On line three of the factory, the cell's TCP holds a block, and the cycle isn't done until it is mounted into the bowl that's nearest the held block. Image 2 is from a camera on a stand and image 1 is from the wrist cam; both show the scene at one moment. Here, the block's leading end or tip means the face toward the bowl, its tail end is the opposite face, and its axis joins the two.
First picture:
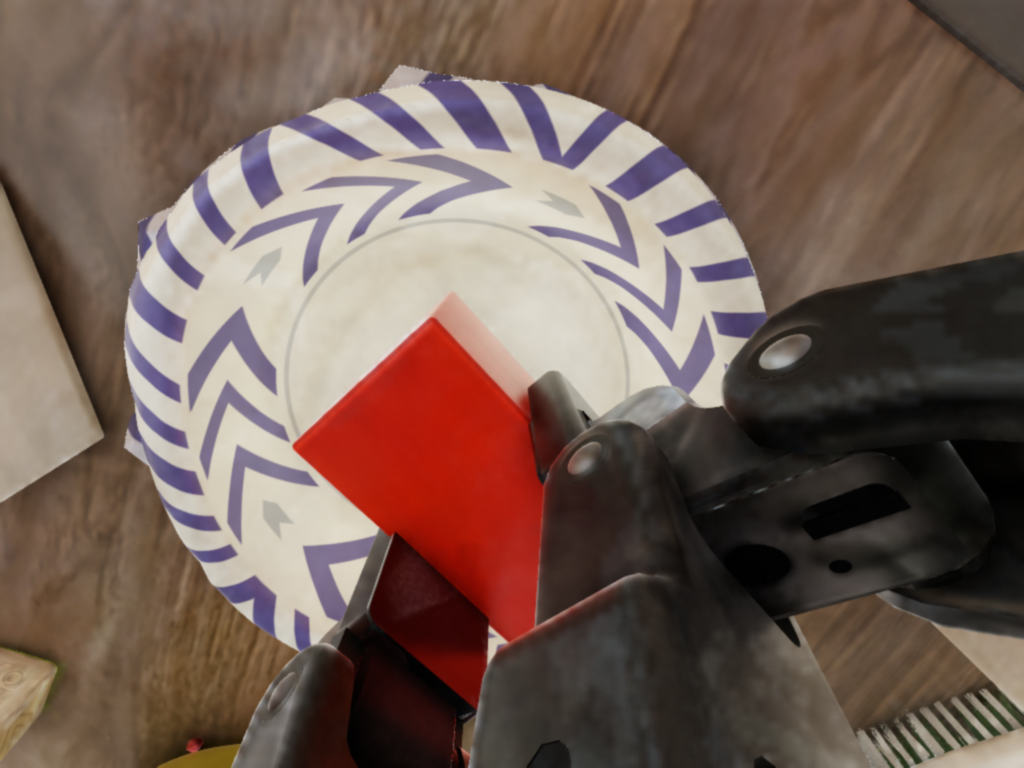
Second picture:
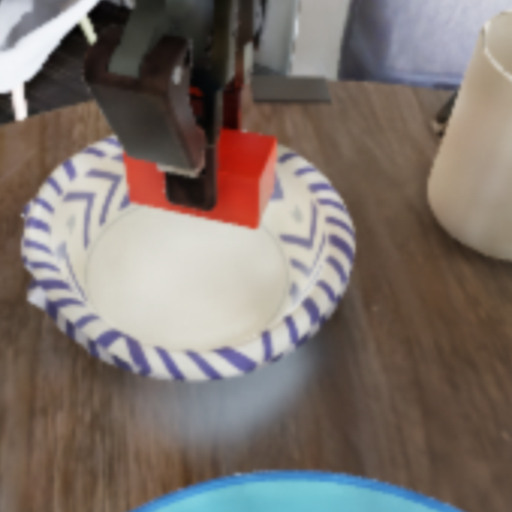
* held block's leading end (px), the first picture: [500, 443]
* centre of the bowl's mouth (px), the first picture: [463, 447]
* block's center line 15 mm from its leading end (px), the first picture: [501, 477]
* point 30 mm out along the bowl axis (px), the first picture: [456, 527]
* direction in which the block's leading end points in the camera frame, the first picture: [-0.03, -0.29, 0.96]
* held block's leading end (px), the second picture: [202, 195]
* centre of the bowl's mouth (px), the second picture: [192, 225]
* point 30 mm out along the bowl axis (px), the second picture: [193, 178]
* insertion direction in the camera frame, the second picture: [-0.04, 0.69, 0.73]
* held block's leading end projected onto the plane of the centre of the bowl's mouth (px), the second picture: [201, 210]
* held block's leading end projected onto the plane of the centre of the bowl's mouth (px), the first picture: [499, 423]

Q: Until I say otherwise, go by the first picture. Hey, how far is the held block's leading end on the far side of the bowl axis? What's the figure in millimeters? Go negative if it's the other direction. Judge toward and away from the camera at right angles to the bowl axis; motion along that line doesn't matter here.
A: -6.4

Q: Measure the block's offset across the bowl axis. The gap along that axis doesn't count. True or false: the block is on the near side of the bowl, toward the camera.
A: True

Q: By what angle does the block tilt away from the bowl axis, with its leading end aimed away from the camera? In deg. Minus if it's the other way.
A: 3

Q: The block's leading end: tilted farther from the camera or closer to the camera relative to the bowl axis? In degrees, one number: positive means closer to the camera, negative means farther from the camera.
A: -3

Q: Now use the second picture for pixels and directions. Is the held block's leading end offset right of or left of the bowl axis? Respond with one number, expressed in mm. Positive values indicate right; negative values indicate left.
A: 4.1

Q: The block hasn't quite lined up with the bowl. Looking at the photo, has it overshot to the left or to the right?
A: It has overshot to the right.
